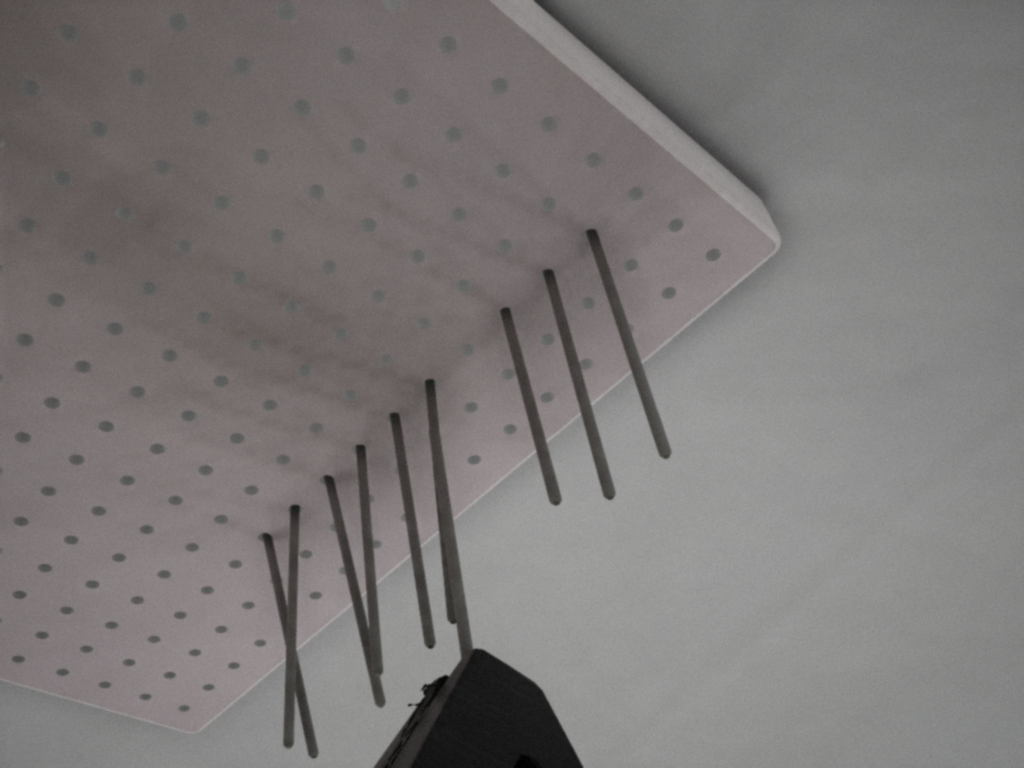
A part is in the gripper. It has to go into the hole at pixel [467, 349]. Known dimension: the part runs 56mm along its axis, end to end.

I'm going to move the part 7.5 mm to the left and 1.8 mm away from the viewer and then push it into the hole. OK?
Not yet. That move goes the wrong way. Tilt the part's rear end 3° away from the viewer, pivoting on its leading end. Shift the part 7.5 mm to the right and 1.8 mm away from the viewer. Then push it straight in.
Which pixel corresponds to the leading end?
(433, 428)
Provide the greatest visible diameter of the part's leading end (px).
11 px
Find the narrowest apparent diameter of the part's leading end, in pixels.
8 px
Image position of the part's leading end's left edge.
(428, 429)
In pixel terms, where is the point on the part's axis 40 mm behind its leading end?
(464, 636)
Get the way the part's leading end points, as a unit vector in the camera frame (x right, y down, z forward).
[-0.15, -0.65, 0.75]
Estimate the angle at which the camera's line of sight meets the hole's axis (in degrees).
43°
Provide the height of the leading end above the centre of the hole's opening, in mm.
18.5 mm
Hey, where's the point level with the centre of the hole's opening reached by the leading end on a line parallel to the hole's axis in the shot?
(422, 349)
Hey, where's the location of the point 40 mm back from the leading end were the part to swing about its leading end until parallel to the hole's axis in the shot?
(464, 647)
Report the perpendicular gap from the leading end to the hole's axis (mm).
7.7 mm
